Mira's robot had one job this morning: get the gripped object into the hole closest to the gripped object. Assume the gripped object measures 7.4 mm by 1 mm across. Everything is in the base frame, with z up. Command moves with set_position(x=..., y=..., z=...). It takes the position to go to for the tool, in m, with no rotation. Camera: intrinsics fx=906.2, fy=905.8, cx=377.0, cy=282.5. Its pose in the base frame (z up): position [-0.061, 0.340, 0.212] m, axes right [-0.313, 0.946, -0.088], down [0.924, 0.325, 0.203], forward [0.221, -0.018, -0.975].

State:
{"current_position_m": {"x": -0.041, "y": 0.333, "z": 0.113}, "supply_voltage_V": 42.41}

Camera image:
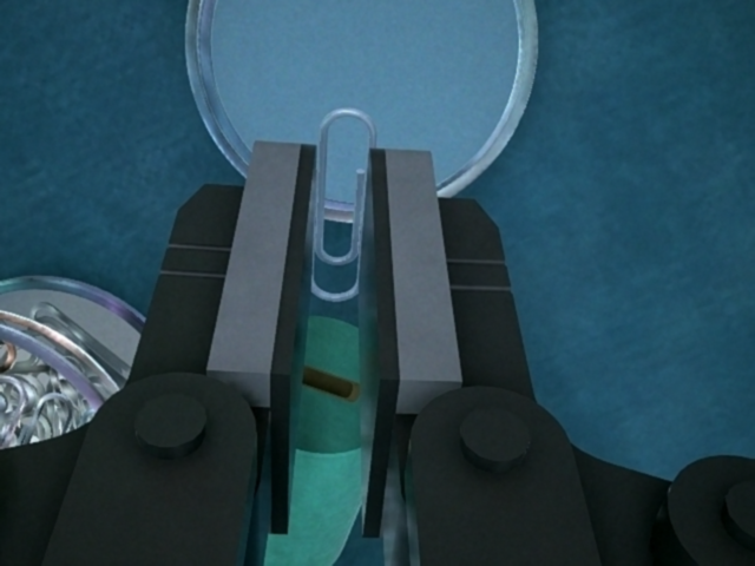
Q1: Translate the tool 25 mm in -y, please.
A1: set_position(x=-0.041, y=0.308, z=0.113)

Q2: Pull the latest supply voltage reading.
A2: 42.41 V

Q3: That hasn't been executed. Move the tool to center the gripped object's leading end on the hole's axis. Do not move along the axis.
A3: set_position(x=-0.039, y=0.334, z=0.116)
